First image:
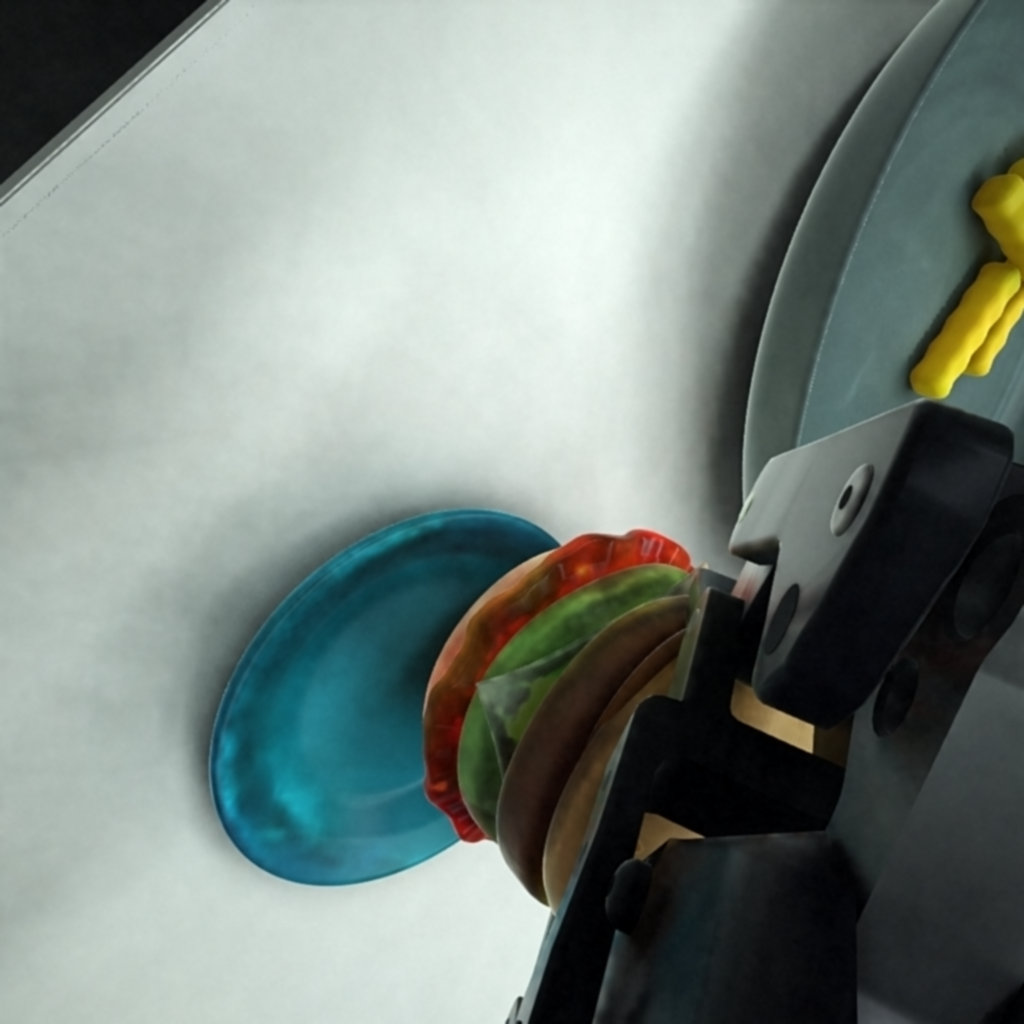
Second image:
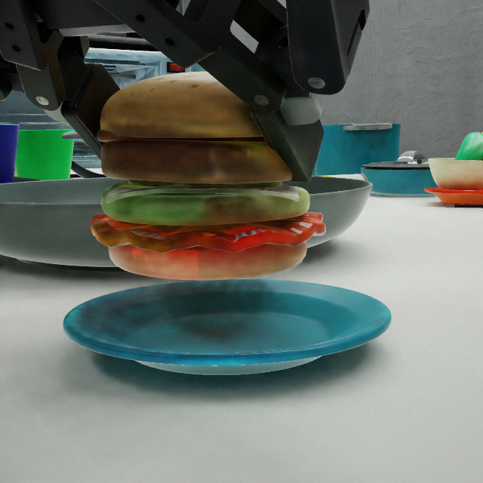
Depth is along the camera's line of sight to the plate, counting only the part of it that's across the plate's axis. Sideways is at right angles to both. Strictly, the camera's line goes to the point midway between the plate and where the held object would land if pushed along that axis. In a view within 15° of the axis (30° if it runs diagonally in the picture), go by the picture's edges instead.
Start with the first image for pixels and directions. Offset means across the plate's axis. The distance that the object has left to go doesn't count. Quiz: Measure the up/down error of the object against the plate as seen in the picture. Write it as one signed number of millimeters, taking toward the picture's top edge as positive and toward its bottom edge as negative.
+24.3 mm
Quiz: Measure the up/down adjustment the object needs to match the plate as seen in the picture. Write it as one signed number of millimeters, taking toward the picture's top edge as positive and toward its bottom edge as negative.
-24.3 mm
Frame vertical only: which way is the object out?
Toward the top
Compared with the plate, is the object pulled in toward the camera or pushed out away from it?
Pushed out
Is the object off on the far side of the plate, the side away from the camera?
Yes
